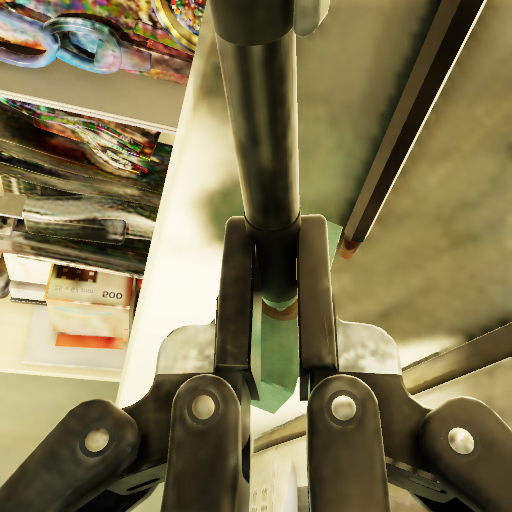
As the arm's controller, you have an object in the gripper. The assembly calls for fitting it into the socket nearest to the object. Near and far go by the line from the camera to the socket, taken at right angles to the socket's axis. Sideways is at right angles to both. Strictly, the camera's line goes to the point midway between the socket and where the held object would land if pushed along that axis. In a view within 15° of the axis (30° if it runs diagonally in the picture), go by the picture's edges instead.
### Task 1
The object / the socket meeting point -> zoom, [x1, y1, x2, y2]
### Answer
[210, 200, 430, 420]
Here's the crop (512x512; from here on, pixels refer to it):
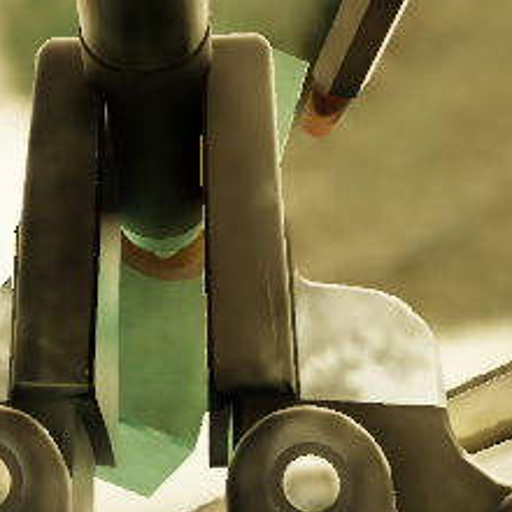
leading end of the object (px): [165, 249]
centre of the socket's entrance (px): [166, 219]
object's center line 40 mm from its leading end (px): [146, 47]
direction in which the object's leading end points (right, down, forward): [0.09, 0.56, 0.82]
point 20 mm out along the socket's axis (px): [206, 144]
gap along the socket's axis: 2.7 mm
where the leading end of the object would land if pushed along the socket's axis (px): [160, 258]
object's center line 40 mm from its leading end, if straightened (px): [260, 77]
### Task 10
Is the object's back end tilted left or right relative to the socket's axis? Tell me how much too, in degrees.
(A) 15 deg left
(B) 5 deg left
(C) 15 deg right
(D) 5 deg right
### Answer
A
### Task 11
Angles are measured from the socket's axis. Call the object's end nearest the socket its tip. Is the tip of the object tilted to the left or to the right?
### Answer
The tip is tilted to the right.
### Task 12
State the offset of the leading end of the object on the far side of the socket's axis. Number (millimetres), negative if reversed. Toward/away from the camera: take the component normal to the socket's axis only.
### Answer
-5.2
